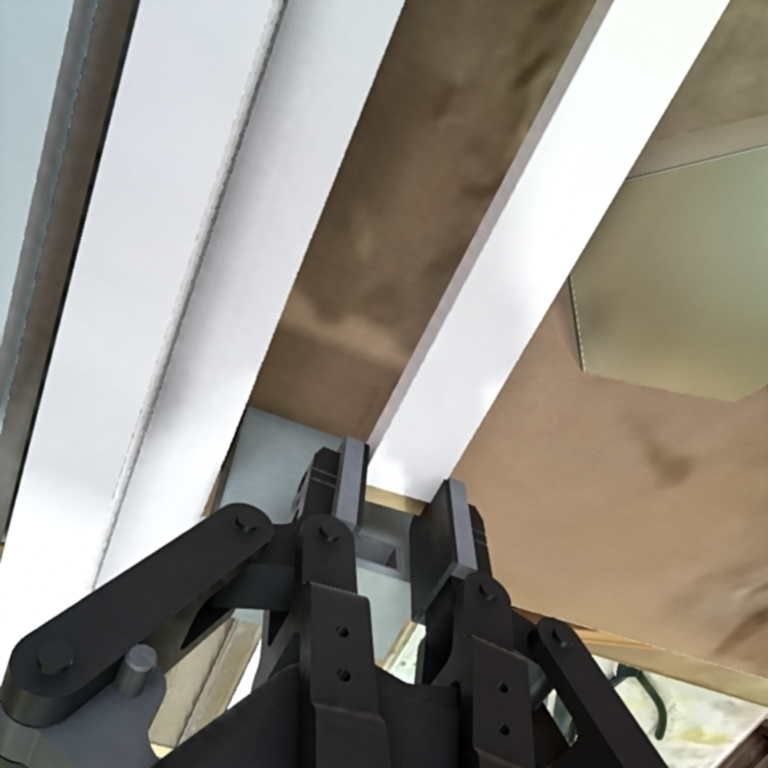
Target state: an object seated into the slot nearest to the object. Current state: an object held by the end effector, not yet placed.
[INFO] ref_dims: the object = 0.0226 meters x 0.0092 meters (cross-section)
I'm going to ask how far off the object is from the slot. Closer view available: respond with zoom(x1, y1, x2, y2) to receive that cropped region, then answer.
zoom(200, 200, 580, 580)
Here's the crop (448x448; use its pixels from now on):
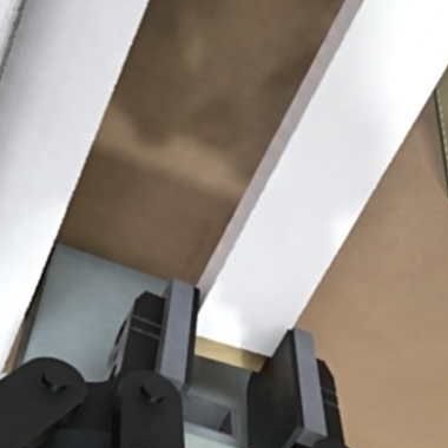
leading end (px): x=217, y=355
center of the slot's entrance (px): x=188, y=408
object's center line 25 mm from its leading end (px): x=263, y=272
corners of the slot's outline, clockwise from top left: x=144, y=381, x=230, y=409, x=232, y=436, x=142, y=407
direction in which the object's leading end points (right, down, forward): [-0.42, 0.82, 0.39]
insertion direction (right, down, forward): [-0.40, 0.82, 0.41]
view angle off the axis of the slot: 53°

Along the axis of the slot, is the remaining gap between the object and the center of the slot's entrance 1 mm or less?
no
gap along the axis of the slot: 16.5 mm
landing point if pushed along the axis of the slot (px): x=190, y=405
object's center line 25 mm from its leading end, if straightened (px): x=261, y=272

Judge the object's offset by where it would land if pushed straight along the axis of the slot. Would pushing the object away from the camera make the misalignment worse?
Yes

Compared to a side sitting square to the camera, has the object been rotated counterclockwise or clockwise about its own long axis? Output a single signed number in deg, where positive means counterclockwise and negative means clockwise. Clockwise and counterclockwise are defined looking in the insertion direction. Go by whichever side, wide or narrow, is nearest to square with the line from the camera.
+25

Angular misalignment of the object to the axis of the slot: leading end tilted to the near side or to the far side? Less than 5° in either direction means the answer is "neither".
neither

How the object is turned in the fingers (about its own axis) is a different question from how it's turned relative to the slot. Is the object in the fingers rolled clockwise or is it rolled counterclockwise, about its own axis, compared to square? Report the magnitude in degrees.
8° counterclockwise

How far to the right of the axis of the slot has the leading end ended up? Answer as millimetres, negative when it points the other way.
+0.3

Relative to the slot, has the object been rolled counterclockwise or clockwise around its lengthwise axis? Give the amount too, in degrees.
6° counterclockwise
